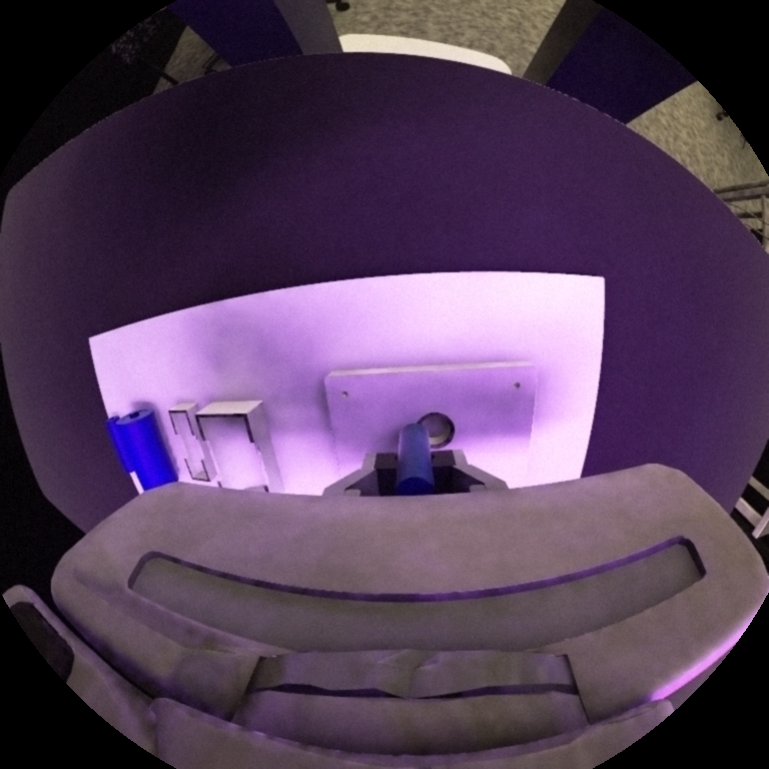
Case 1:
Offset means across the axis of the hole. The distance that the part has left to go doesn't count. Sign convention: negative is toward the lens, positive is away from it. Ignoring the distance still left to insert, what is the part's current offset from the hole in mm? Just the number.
1.4
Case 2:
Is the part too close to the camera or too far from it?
Too far
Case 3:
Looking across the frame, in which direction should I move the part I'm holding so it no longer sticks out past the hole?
To the right.
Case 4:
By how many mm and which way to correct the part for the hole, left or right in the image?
11.0 mm right
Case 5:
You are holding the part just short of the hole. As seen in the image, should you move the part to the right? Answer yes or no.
Yes
